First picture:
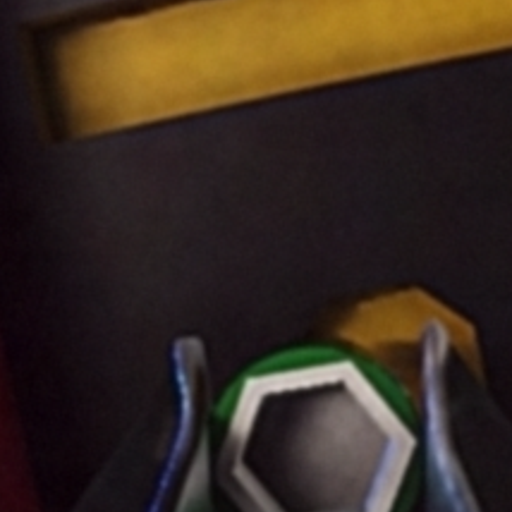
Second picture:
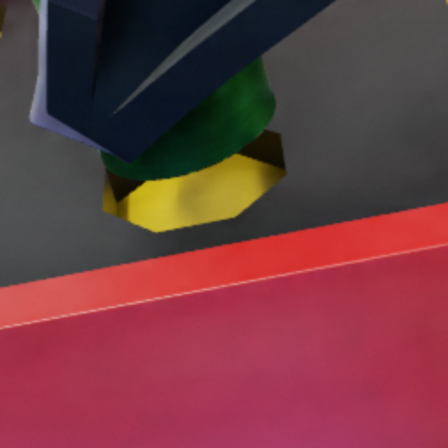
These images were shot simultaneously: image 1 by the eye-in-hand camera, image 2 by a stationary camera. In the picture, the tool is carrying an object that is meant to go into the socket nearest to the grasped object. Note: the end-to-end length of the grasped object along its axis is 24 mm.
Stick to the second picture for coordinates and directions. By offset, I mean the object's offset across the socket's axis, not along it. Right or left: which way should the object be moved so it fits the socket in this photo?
left

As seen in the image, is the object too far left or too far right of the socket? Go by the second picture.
Too far right

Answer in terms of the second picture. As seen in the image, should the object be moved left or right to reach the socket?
Left

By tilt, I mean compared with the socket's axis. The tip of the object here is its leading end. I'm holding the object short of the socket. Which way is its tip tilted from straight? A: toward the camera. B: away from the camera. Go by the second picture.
A

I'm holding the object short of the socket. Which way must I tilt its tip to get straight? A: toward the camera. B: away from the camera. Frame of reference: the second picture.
B

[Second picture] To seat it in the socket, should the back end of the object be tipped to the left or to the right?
right

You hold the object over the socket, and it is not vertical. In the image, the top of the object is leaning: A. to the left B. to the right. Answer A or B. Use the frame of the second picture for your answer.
A

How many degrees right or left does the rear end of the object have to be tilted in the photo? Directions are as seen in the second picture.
6° right.

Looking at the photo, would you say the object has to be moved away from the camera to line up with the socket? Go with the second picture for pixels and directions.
Yes

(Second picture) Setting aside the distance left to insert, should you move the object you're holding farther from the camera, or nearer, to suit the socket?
Farther
